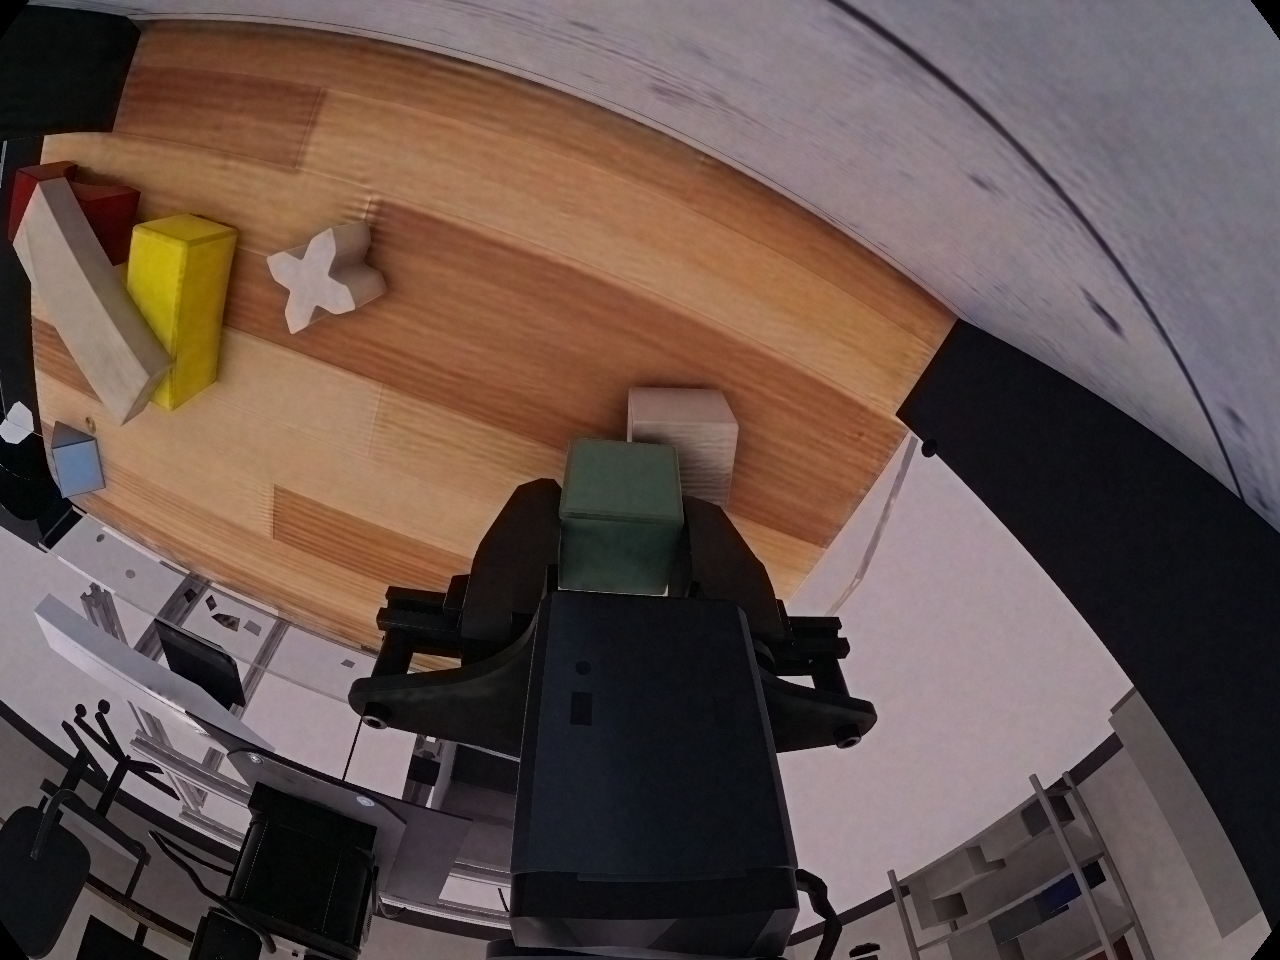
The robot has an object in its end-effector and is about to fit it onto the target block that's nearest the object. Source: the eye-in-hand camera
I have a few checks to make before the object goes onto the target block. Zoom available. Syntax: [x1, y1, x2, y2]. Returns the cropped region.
[380, 270, 780, 670]
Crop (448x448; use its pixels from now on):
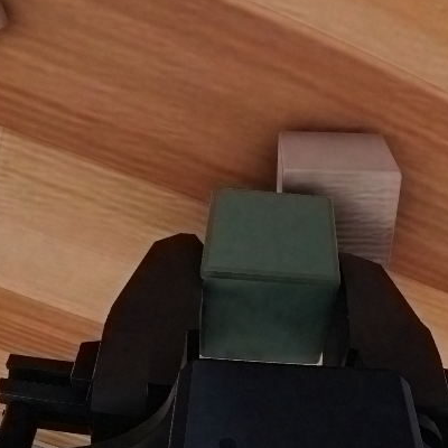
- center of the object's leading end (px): (267,236)
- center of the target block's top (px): (339,224)
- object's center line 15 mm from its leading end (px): (266,278)
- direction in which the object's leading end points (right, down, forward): [-0.02, -0.67, 0.75]
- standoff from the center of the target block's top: 3.1 mm
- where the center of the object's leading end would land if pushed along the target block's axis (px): (267,230)
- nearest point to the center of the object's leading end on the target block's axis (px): (340,230)

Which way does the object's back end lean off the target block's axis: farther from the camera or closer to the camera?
farther

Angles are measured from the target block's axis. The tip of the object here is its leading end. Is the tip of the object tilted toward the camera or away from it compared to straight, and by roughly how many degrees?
Toward the camera, 11°

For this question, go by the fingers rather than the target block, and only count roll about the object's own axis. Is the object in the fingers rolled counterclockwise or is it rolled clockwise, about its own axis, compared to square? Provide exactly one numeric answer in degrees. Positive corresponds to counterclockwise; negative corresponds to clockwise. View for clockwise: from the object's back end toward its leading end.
1

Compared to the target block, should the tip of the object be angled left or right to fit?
Left.

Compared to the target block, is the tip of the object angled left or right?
Right.

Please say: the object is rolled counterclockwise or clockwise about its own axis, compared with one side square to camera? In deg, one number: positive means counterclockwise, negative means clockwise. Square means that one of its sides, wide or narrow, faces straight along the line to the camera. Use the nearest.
-4

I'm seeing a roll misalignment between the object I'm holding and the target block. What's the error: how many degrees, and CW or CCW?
4° CW
